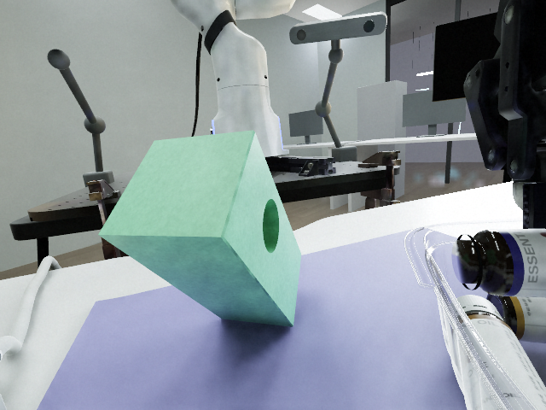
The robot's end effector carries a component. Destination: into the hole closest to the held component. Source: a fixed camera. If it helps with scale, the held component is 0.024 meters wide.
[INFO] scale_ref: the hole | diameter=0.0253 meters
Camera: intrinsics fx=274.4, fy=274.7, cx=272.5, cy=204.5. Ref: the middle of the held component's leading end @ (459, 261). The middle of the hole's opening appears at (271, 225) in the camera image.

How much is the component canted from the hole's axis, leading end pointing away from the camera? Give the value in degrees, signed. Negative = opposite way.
-4

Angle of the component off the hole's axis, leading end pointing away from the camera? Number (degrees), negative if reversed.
-4
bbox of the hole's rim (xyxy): [262, 199, 279, 253]
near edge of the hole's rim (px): (262, 224)
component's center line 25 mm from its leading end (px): (539, 262)
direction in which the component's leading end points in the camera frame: [-0.97, 0.03, 0.23]
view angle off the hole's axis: 72 degrees
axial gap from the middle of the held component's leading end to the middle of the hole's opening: 75.3 mm
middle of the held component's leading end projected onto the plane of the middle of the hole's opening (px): (270, 254)
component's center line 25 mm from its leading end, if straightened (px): (542, 264)
